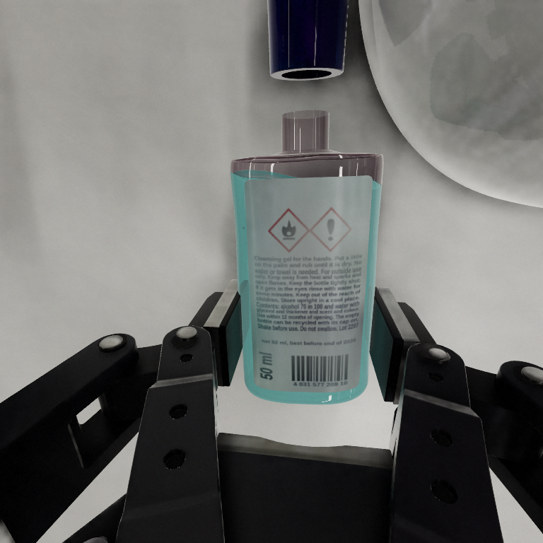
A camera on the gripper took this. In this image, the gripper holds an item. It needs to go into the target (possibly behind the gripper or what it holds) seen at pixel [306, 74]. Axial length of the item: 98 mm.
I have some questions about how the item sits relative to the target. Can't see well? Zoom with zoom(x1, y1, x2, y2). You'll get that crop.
zoom(230, 50, 490, 310)
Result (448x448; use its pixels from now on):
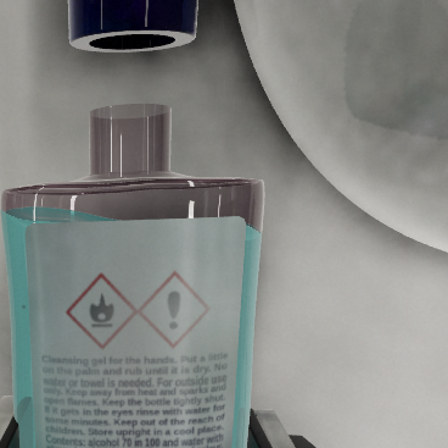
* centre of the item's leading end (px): (129, 111)
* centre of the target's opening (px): (131, 41)
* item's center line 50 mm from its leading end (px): (130, 374)
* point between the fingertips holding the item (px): (130, 436)
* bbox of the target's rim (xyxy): [89, 31, 175, 49]
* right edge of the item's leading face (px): (171, 109)
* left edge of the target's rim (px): (88, 44)
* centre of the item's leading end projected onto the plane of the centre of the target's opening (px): (129, 39)
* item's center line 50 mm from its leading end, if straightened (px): (128, 367)
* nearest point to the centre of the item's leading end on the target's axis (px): (131, 112)
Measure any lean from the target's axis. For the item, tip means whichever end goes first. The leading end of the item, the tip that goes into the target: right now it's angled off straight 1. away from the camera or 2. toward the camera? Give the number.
1
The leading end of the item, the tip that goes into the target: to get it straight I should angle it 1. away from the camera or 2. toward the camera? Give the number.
2
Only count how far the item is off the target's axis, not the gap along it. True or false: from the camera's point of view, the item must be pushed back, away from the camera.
True
